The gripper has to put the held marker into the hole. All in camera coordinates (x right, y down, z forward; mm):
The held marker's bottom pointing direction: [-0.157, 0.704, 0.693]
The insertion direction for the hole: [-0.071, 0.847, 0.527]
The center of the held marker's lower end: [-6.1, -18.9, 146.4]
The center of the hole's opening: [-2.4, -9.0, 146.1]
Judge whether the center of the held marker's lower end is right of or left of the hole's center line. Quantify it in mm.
Left, 4.4 mm
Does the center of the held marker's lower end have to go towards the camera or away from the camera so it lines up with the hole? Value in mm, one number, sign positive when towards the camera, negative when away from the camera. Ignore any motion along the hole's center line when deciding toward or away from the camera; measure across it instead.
+5.5
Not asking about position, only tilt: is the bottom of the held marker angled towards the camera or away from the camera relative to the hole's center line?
Away
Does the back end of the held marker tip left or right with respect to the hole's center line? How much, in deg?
Right, 5 degrees
